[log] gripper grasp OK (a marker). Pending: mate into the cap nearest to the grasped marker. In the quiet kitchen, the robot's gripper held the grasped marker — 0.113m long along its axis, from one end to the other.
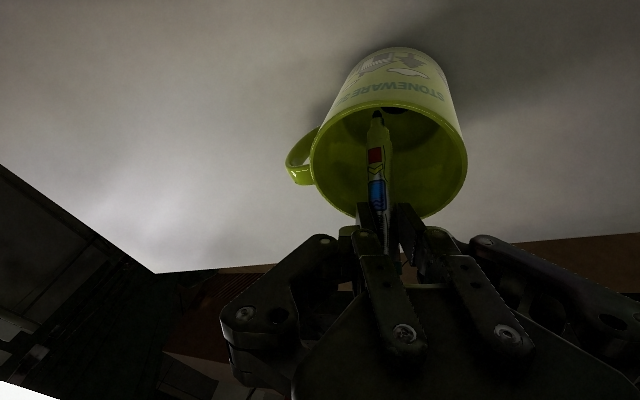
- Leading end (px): [376, 110]
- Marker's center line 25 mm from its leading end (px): [378, 144]
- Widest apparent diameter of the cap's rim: 23 px
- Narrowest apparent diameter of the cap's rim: 12 px
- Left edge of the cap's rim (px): [382, 105]
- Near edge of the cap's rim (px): [395, 101]
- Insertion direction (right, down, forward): [0.26, -0.95, 0.16]
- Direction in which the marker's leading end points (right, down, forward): [0.00, -0.98, 0.22]
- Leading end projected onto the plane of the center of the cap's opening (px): [378, 104]
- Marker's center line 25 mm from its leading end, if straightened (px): [368, 144]
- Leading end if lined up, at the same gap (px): [391, 113]
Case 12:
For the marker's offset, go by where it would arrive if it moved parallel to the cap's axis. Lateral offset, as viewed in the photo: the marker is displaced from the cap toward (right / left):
Left
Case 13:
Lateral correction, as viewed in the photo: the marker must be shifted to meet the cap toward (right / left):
Right
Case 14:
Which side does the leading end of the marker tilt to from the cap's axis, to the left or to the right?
Left
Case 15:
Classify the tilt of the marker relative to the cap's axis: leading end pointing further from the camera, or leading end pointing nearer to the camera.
Further
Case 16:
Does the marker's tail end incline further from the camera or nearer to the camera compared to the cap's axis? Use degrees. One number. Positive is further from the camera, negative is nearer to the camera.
-2
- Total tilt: 16 degrees
